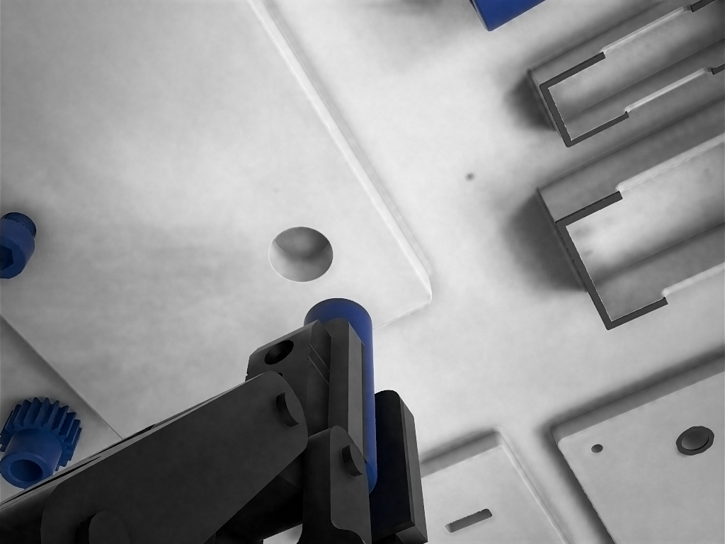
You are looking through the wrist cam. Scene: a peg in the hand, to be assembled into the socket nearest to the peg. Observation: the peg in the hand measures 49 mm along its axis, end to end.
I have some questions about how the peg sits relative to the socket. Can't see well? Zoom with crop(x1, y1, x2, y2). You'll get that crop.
crop(190, 160, 430, 400)
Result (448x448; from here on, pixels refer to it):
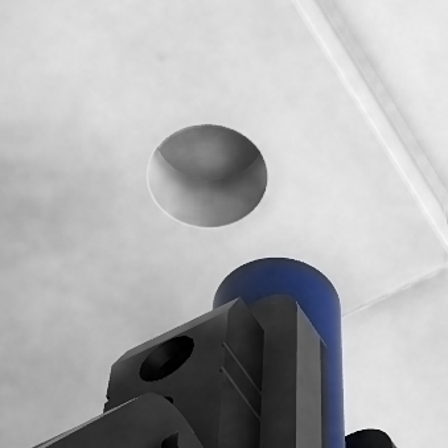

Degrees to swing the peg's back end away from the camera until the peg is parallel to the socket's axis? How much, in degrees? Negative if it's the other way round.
0.1

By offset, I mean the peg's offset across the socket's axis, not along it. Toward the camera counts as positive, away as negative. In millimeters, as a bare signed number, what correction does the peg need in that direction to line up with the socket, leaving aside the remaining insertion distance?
1.4

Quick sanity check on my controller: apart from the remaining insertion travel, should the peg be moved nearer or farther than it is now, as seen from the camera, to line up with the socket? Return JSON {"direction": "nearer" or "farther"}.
{"direction": "nearer"}
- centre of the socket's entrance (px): x=207, y=177
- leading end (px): x=276, y=308
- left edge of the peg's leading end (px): x=212, y=306
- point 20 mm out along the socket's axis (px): x=203, y=254
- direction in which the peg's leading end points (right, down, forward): [-0.01, -0.52, 0.85]
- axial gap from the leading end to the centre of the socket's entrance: 3.01 cm
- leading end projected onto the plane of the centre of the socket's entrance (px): x=274, y=186
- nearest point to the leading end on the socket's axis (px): x=201, y=298
